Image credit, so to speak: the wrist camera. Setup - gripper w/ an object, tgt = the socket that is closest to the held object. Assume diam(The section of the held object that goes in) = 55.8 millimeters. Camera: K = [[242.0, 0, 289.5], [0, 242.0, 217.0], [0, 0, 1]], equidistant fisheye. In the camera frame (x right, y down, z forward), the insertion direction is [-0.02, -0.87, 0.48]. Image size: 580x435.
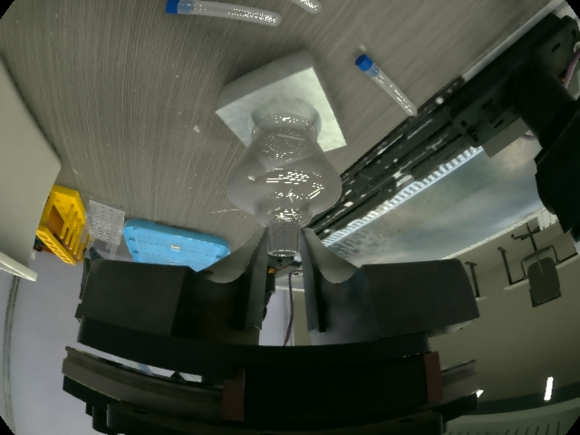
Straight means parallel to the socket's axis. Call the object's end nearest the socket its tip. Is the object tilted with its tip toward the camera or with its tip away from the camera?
It's tilted 10° with its tip toward the camera.
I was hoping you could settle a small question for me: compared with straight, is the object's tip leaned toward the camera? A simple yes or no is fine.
Yes
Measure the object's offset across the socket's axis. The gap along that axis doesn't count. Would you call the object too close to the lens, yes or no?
Yes
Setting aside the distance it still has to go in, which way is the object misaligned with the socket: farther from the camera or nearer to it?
Nearer
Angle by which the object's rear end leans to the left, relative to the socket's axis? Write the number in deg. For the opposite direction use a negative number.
1
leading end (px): [284, 134]
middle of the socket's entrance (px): [284, 126]
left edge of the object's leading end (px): [251, 134]
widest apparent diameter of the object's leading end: 65 px
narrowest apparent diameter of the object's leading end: 40 px
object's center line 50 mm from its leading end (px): [283, 193]
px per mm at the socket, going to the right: 1.2
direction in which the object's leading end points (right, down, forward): [0.00, -0.95, 0.32]
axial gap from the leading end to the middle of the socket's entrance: 19.0 mm
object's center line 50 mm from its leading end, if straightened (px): [284, 186]
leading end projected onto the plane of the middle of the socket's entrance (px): [284, 119]
